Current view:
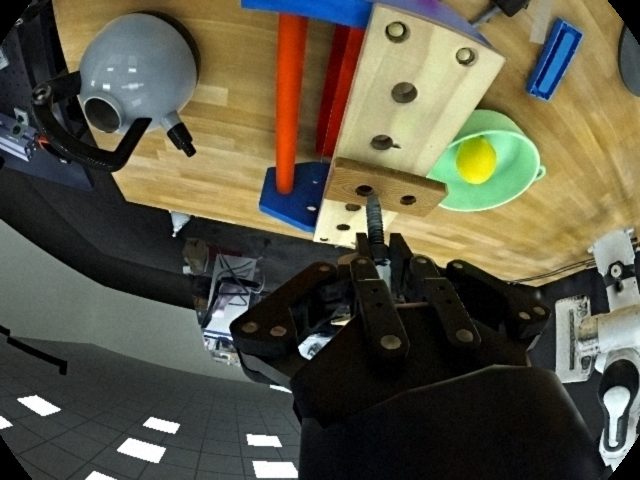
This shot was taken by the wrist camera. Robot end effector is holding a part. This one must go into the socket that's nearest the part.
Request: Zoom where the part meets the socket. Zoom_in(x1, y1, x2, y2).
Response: zoom_in(320, 160, 420, 260)
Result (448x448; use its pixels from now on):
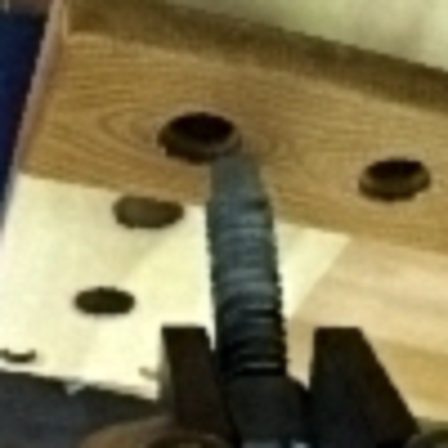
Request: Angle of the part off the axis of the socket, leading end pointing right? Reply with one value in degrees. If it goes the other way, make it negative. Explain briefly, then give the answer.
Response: Leading end at (234, 167)
30 mm back along its center line: (249, 327)
If it were straight, that would be at (238, 329)
The difference has a component of 11.0 px right
At about 6.47 px/mm, that's 11.0 / 6.47 = 1.7 mm
Its back end leans asin(1.7 / 30) = 3° that way, so its leading end points left
So: -3
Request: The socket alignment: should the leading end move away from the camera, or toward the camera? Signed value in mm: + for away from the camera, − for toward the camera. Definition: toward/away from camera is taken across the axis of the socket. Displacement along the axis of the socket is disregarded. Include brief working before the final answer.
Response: Leading end at (234, 167), socket at (199, 139)
Gap along the axis ≈ 1.9 mm
Pushed straight in, it lands at (234, 157)
Its miss has a component of 18.7 px away from the camera
Scale that way ≈ 3.47 px/mm
Offset = 18.7 / 3.47 = 5.4 mm
So: -5.4
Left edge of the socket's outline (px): (158, 140)
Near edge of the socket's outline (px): (197, 115)
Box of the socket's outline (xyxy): [158, 115, 239, 162]
